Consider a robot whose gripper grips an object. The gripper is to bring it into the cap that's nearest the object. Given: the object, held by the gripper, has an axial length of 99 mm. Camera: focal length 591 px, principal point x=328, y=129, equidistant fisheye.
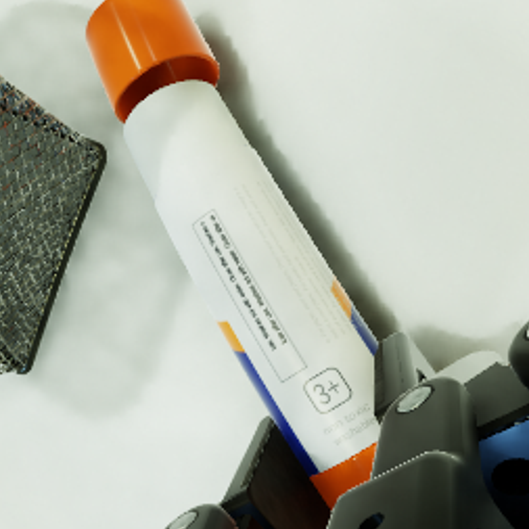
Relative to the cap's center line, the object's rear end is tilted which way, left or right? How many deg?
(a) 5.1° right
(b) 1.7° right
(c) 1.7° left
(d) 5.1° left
b
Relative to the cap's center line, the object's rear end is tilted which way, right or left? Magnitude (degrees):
Right, 1.7°
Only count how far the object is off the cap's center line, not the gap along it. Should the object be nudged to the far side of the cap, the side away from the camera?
No
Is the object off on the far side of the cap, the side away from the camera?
Yes
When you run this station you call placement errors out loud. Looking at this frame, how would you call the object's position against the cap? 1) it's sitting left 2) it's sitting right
1
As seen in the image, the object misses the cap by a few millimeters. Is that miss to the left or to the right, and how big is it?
To the left, 1.8 mm
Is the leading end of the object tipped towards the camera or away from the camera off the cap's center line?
Away
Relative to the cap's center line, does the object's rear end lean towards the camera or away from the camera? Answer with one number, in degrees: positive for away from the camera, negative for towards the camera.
-3.5
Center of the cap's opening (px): x=168, y=93
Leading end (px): x=171, y=117
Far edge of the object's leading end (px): x=184, y=140
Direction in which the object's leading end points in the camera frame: [-0.52, -0.75, 0.40]
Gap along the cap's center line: 5.0 mm
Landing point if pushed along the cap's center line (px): x=163, y=101
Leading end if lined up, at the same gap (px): x=176, y=109
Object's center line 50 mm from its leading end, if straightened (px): x=270, y=306
